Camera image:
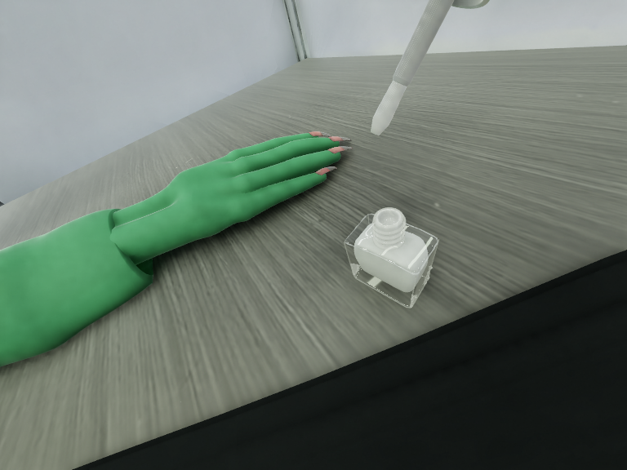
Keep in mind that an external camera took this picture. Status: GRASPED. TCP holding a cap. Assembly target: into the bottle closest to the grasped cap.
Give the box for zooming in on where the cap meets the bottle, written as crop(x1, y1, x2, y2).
crop(180, 0, 530, 350)
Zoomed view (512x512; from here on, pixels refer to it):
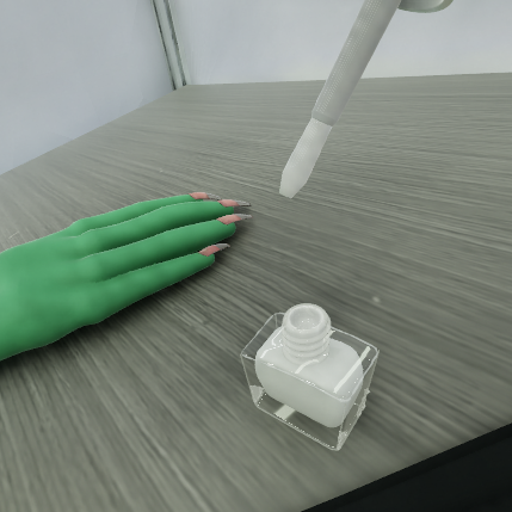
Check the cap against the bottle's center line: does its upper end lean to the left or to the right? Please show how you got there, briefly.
Bottom at (285, 195)
20 mm back along its center line: (356, 52)
If it were straight, that would be at (277, 47)
The difference has a component of 85.4 px to the right
At about 8.14 px/mm, that's 85.4 / 8.14 = 10.5 mm
Its upper end leans asin(10.5 / 20) = 32° that way, so its bottom points to the left
Answer: right
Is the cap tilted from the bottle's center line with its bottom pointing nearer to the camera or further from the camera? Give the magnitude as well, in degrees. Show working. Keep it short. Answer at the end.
If it were straight, the cap would be seen about 64° from end-on
It's seen about 82° from end-on
Its upper end leans 82 - 64 = 18° further from the camera, so its bottom points nearer to the camera
Answer: 18° nearer
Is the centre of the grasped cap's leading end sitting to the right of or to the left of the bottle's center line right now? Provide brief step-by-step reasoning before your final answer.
Bottom at (285, 195), bottle at (305, 317)
Gap along the axis ≈ 31.3 mm
Pushed straight in, it lands at (291, 318)
Its miss has a component of 13.2 px to the left
Scale that way ≈ 4.26 px/mm
Offset = 13.2 / 4.26 = 3.1 mm
Answer: left
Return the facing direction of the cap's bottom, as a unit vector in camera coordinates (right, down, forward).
[-0.34, 0.74, 0.59]
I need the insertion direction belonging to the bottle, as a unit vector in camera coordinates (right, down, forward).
[0.25, 0.64, 0.72]
